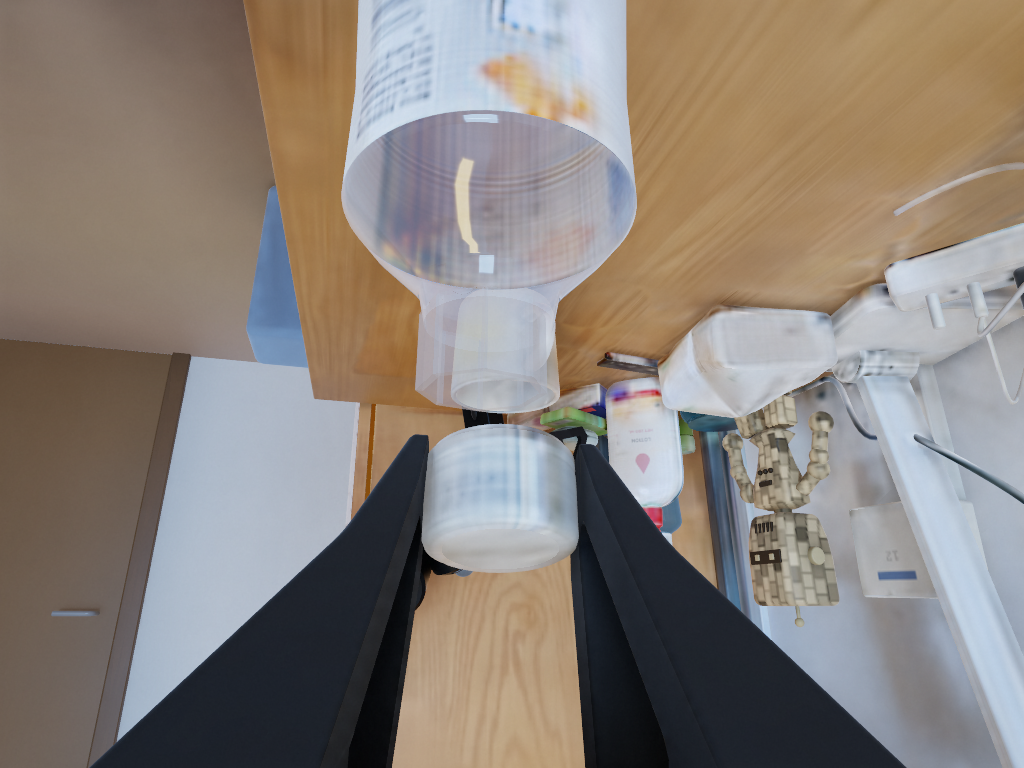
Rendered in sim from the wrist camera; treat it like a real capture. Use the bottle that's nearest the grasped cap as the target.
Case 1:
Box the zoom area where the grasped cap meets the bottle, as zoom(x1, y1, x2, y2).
zoom(310, 290, 580, 560)
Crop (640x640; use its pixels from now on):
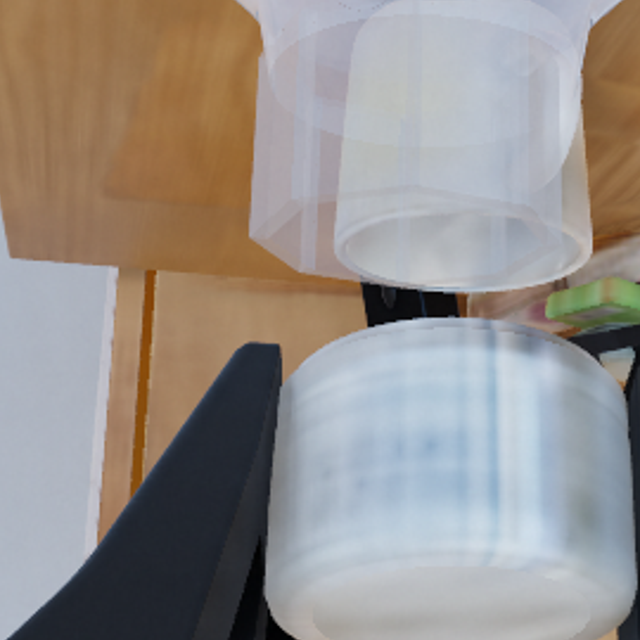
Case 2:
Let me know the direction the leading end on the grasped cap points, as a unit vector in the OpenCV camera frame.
[-0.02, -0.82, 0.57]
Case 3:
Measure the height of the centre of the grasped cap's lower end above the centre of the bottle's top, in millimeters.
8.8
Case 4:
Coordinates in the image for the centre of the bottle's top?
(406, 241)
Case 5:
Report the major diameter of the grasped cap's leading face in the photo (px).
322
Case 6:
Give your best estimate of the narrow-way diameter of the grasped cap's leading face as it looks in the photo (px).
152
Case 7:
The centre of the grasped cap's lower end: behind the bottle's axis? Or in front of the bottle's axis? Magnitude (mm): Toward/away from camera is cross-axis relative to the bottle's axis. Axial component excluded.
13.7 mm behind
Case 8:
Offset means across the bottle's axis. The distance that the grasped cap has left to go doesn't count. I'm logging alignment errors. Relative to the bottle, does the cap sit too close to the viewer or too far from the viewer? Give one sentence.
It sits too far from the viewer.
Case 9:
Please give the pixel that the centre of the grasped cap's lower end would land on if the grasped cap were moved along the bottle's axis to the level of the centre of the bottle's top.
(451, 294)
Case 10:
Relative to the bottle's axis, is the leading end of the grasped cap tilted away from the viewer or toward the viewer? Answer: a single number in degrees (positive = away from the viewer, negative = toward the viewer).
14.9
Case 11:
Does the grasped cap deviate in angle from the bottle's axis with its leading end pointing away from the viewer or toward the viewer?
Away
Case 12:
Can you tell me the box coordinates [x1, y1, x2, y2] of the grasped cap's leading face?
[288, 311, 611, 463]
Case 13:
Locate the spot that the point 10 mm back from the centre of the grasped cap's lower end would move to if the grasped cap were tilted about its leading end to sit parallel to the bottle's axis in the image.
(449, 513)
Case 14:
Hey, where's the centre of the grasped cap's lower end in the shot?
(450, 394)
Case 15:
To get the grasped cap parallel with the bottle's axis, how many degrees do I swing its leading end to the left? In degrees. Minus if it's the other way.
-0.4
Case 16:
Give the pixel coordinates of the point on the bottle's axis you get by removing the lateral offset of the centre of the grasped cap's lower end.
(404, 352)
